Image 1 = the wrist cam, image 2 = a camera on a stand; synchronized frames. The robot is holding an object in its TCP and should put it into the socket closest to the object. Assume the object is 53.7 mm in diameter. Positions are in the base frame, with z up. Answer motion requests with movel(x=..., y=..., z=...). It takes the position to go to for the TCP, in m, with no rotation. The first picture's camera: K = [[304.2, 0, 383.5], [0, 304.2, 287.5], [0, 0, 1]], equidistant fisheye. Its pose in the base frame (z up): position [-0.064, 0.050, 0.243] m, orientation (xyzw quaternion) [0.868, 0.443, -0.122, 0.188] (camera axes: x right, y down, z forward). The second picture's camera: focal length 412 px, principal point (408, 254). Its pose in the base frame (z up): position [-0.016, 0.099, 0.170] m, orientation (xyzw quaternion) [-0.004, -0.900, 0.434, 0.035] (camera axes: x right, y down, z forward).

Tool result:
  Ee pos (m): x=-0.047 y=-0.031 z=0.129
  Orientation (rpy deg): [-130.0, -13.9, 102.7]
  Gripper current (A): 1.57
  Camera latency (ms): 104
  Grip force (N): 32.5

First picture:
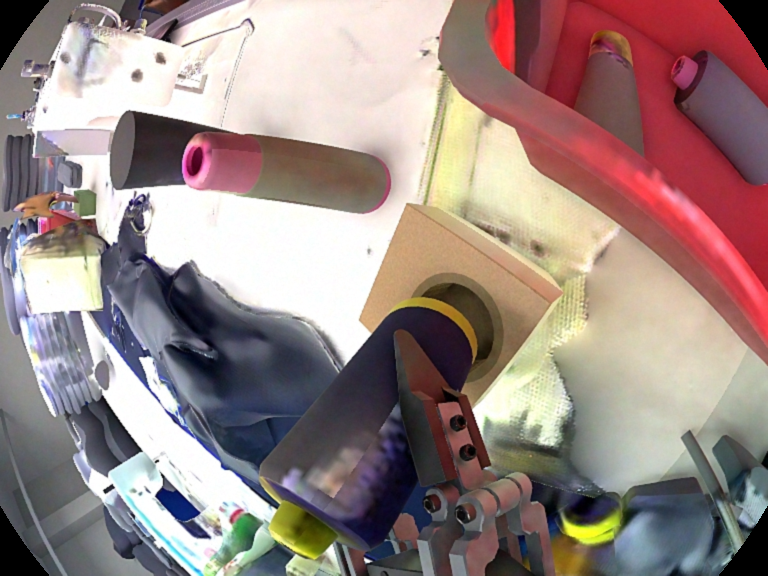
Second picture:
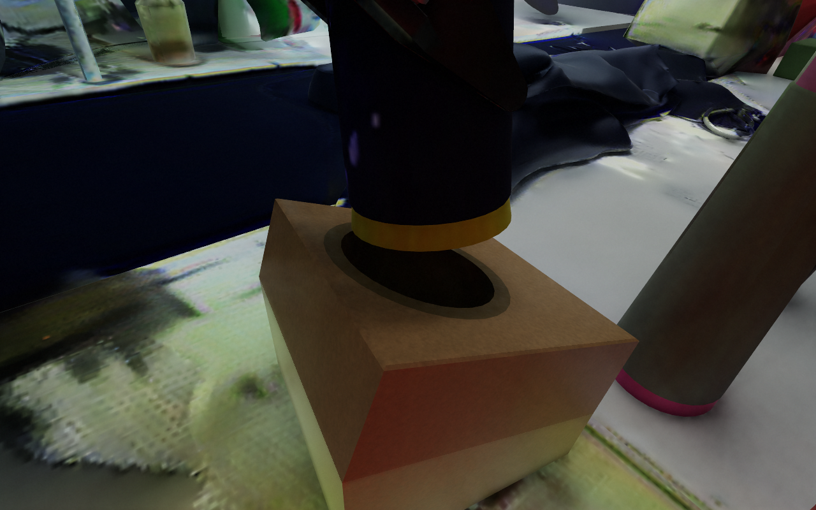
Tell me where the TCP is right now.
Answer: x=-0.047 y=-0.031 z=0.129
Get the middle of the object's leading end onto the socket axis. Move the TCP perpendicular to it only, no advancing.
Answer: movel(x=-0.048, y=-0.026, z=0.130)
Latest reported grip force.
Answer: 32.5 N
